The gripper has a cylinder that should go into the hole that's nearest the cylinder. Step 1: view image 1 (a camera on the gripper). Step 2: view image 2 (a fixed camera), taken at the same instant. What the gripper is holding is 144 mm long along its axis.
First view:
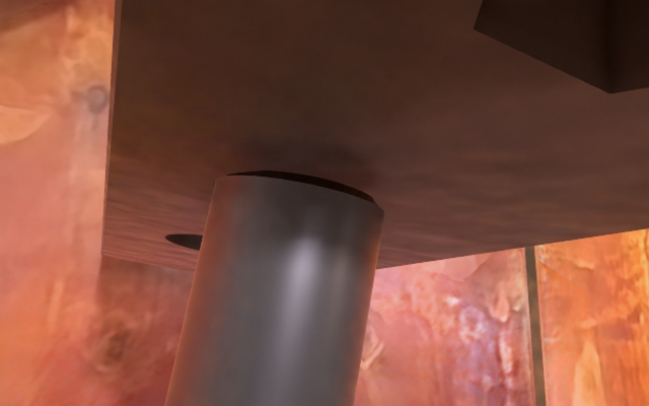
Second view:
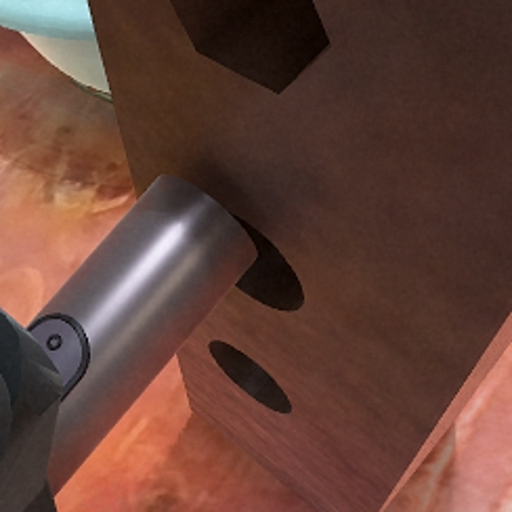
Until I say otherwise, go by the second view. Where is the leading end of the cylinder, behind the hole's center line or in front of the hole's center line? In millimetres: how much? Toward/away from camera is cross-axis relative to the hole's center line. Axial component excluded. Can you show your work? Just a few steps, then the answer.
The second view: leading end at [205, 219], hole at [244, 259]
The first view: leading end at [300, 199], hole at [296, 201]
Let g be the gap along the axis, d the offset away from the second view's camera, and s the offset to the right in the second view
s ≈ -10.3 mm
In the second view it looks -0.8 mm out along the axis: 0.92 g + 0.38 d + 0.01 s = -0.8
In the first view it looks 0.4 mm across the axis (right is positive): -0.67 d + 0.74 s = 0.4
Solving: g = 4.2 mm, d = -12.0 mm
Answer: 12.0 mm in front
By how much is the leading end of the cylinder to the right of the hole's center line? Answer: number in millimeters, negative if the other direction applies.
-10.3
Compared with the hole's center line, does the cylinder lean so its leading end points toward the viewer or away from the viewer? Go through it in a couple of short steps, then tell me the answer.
If it were straight, the cylinder would be seen about 67° from end-on
It's seen about 73° from end-on
Its tail end leans 73 - 67 = 6° away from the viewer, so its leading end points toward the viewer
Answer: Toward
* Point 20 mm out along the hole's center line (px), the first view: [277, 324]
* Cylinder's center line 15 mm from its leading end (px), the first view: [278, 313]
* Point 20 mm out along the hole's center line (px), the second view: [175, 333]
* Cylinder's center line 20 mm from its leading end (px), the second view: [132, 303]
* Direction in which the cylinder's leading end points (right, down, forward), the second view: [0.65, -0.75, 0.12]
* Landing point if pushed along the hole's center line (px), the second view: [220, 203]
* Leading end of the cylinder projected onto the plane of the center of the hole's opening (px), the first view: [304, 170]
